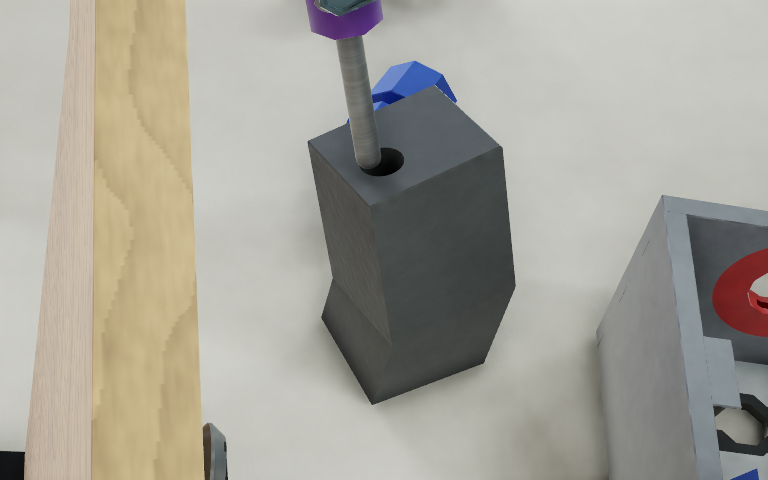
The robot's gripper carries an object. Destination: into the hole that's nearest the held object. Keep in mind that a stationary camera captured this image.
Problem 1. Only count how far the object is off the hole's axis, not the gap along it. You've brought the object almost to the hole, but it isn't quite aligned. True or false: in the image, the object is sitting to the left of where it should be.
True
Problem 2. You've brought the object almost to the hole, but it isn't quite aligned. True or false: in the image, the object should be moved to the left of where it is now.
False
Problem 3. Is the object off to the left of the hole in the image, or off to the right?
It's off to the left.
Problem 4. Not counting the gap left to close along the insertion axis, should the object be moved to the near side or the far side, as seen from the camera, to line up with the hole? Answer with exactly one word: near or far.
far
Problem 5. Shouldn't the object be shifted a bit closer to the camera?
No
